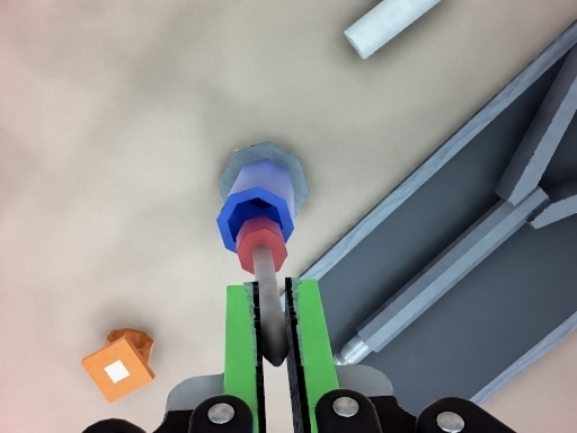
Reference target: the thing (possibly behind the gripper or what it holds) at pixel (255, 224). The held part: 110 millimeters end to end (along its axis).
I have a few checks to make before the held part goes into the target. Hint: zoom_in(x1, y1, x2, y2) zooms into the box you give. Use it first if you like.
zoom_in(170, 180, 310, 320)
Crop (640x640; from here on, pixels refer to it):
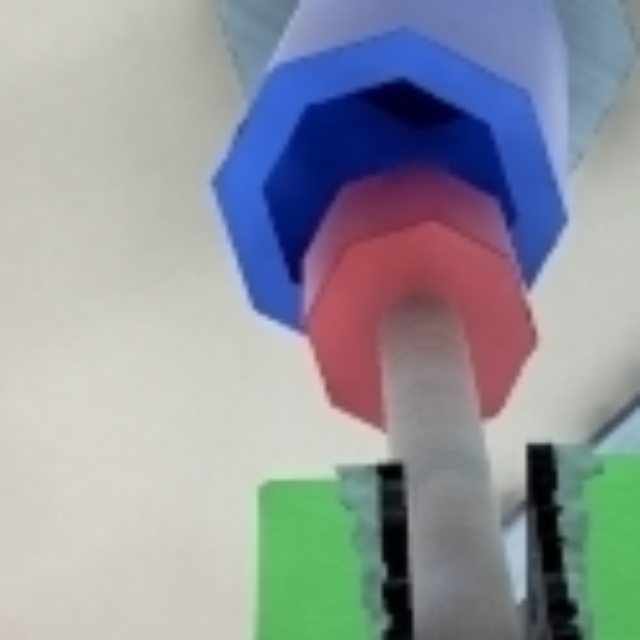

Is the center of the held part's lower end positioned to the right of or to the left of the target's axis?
Right

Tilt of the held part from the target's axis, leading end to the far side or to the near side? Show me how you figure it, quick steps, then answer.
If it were straight, the held part would be seen about 16° from end-on
It's seen about 15° from end-on
Its back end leans 16 - 15 = 1° to the near side, so its leading end points to the far side
So: Far side

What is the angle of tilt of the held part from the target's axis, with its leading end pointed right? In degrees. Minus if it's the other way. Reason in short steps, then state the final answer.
Leading end at [412, 266]
50 mm back along its center line: [437, 447]
If it were straight, that would be at [377, 460]
The difference has a component of 56.2 px right
At about 13.96 px/mm, that's 56.2 / 13.96 = 4.0 mm
Its back end leans asin(4.0 / 50) = 5° that way, so its leading end points left
So: -5

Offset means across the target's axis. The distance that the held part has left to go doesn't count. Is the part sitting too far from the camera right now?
Yes

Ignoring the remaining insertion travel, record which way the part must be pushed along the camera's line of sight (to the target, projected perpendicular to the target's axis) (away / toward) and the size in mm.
Toward, 4.3 mm

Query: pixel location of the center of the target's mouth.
[389, 203]

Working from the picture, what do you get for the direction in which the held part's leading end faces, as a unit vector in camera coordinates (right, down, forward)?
[-0.08, -0.22, 0.97]

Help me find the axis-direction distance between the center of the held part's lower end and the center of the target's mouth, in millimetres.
3.8

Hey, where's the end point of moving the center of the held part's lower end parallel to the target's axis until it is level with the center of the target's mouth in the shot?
[414, 254]

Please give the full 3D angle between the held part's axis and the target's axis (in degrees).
5
